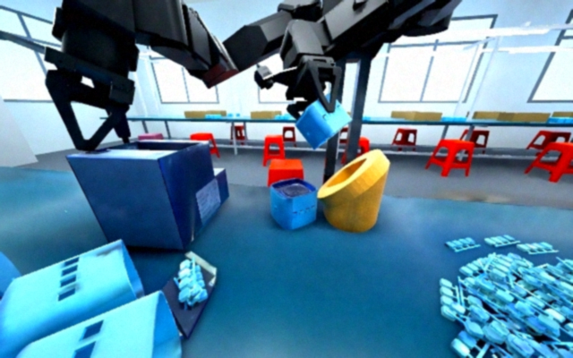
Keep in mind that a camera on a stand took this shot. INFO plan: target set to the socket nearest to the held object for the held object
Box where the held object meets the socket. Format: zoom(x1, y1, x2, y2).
zoom(280, 90, 420, 230)
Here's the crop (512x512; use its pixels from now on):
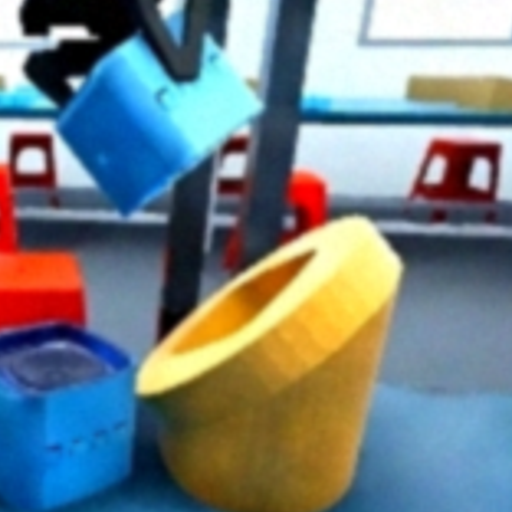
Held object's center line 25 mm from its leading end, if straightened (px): [161, 130]
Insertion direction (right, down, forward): [0.64, 0.77, 0.02]
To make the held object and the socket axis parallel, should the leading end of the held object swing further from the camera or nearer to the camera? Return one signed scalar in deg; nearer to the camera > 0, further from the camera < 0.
-2
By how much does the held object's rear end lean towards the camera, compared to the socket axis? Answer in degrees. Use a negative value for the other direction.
-2
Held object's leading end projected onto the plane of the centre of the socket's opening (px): [278, 271]
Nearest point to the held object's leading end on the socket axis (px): [152, 200]
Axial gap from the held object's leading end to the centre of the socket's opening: 72.7 mm
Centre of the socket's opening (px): [239, 305]
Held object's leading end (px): [191, 167]
